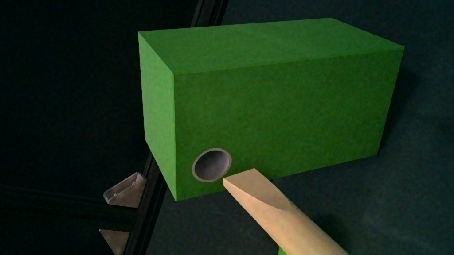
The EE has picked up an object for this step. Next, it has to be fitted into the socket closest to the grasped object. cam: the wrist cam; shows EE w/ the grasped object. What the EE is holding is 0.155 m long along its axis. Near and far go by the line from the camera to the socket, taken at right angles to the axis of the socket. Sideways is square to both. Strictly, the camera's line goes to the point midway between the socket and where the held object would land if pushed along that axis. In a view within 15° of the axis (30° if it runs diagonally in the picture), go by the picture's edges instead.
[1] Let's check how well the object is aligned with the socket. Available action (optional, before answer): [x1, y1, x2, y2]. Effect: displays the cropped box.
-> [170, 45, 380, 255]
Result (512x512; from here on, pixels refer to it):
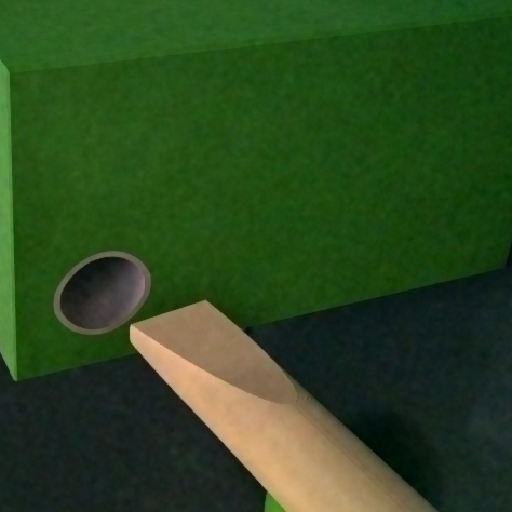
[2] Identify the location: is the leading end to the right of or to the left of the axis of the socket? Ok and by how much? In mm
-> Right, 5.5 mm
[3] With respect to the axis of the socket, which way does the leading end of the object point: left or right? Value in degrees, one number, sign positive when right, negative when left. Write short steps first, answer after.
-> Leading end at x=166, y=319
30 mm back along its center line: x=290, y=442
If it were straight, that would be at x=269, y=453
The difference has a component of 23.8 px right
At about 8.11 px/mm, that's 23.8 / 8.11 = 2.9 mm
Its back end leans asin(2.9 / 30) = 6° that way, so its leading end points left
Answer: -6
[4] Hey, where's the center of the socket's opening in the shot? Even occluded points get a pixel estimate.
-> x=103, y=293
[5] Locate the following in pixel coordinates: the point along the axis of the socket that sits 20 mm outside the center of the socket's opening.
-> x=155, y=368
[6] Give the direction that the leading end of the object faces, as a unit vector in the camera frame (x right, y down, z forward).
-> [-0.49, -0.42, 0.76]
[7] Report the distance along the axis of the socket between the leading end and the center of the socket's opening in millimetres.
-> 13.3 mm
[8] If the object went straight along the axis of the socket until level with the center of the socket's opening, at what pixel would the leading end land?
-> x=131, y=273
